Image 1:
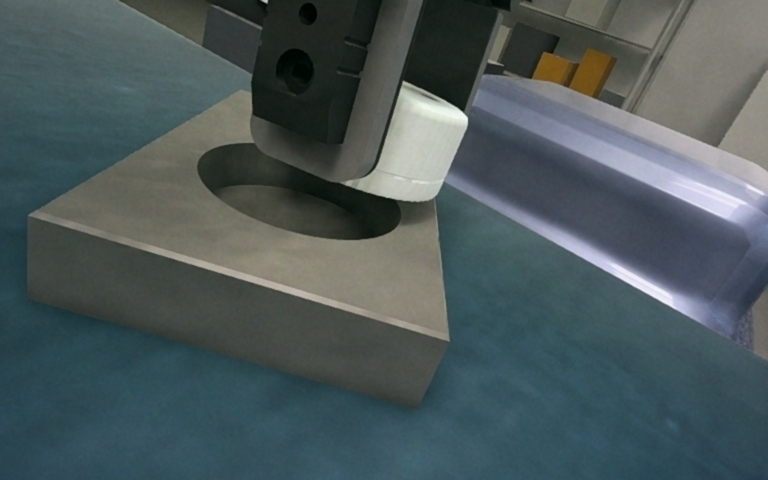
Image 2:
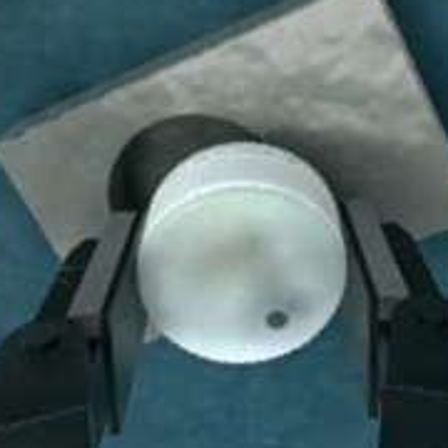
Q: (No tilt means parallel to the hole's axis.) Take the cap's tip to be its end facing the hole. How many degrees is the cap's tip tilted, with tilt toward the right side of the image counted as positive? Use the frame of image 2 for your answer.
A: -5.8°
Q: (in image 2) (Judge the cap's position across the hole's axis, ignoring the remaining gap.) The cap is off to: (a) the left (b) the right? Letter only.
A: b
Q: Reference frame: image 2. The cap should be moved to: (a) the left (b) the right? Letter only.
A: a
